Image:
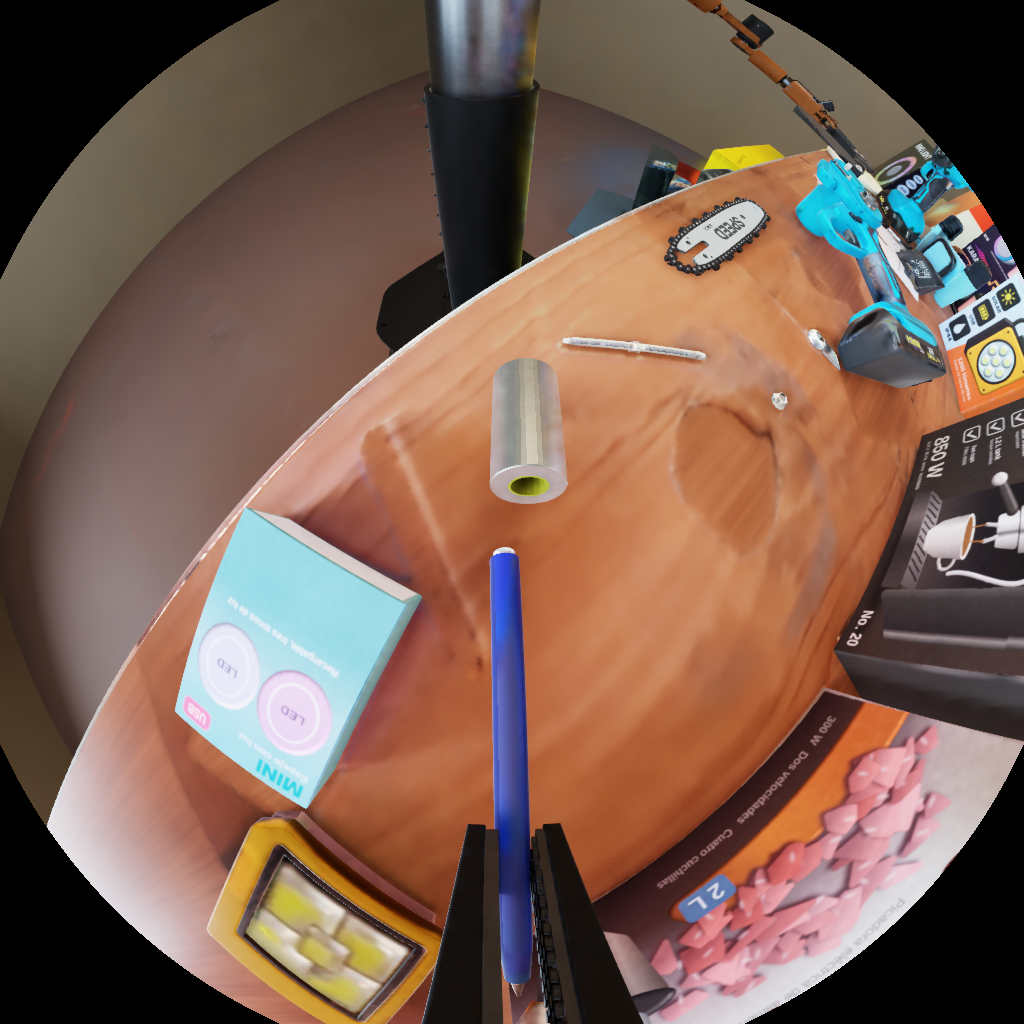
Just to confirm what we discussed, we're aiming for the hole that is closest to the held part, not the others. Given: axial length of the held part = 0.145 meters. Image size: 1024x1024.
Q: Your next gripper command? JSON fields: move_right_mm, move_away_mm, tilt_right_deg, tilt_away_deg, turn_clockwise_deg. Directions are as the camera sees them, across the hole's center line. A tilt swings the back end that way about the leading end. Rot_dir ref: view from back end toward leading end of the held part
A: {"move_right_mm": 8.5, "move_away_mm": 4.0, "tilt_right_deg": -2, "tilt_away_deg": 7, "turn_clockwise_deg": 0}
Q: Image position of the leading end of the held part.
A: (504, 552)
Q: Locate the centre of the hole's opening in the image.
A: (528, 486)
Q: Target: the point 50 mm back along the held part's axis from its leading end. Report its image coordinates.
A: (508, 712)
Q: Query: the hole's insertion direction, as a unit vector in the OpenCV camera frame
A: [0.00, -0.90, 0.43]
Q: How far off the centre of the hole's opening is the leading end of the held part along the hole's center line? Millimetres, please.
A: 26 mm
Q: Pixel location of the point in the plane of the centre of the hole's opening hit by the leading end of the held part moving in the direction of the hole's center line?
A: (504, 481)
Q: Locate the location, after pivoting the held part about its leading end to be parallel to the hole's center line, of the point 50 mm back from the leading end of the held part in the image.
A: (504, 712)
